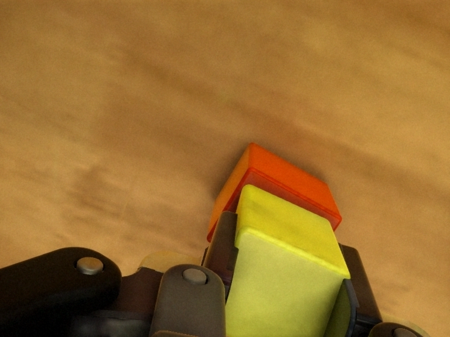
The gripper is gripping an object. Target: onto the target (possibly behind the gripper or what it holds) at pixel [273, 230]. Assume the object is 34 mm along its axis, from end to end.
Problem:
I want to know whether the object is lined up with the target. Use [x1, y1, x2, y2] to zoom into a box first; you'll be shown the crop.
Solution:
[190, 97, 430, 337]
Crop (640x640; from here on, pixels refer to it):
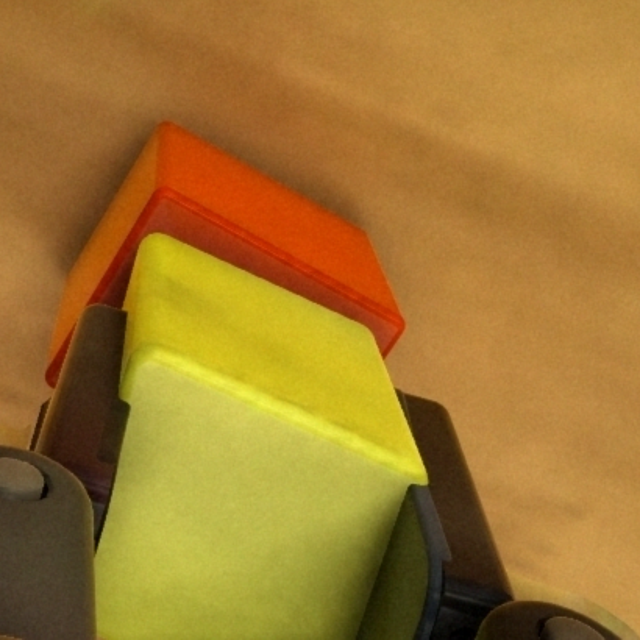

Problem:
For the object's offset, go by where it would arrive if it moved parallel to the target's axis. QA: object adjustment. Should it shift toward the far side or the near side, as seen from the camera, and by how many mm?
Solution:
Near side, 4 mm

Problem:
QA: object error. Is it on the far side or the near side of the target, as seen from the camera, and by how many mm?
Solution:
Far side, 4 mm

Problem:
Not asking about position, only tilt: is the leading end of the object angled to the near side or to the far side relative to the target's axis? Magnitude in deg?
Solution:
far side, 1°

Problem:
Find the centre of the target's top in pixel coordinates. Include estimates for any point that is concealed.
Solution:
[223, 356]

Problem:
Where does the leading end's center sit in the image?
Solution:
[226, 391]

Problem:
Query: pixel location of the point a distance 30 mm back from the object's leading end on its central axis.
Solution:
[235, 529]

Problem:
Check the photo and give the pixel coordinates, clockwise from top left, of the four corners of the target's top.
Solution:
[162, 183], [414, 325], [279, 516], [38, 385]

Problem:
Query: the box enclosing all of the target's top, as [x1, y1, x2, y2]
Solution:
[38, 183, 414, 516]

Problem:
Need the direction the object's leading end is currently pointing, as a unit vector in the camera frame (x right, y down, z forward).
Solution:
[0.07, -0.27, 0.96]

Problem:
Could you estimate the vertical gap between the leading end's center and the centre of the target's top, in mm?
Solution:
2 mm

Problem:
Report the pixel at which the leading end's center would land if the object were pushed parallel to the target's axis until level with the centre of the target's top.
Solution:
[225, 385]
